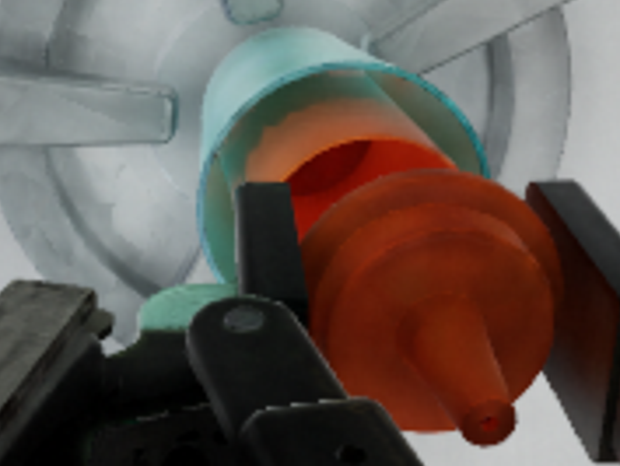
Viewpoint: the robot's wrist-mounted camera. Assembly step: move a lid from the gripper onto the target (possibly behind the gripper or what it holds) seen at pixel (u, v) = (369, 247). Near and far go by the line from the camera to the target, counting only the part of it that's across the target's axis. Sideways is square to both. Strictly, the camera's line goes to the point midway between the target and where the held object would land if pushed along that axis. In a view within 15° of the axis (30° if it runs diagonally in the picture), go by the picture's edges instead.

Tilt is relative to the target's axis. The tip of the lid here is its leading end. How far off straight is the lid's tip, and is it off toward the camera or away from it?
5°, toward the camera
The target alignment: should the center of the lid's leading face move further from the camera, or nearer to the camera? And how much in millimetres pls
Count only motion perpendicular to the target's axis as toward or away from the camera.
1.9 mm further
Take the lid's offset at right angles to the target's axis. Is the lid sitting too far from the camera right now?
No
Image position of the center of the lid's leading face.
(419, 296)
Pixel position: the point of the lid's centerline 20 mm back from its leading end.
(463, 375)
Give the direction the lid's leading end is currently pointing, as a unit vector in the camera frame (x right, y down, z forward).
[-0.04, -0.38, 0.93]
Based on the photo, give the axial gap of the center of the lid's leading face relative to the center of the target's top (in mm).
27.2
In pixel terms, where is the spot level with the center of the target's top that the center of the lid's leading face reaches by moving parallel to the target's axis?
(378, 228)
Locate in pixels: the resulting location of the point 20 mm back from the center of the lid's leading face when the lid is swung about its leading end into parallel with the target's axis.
(460, 362)
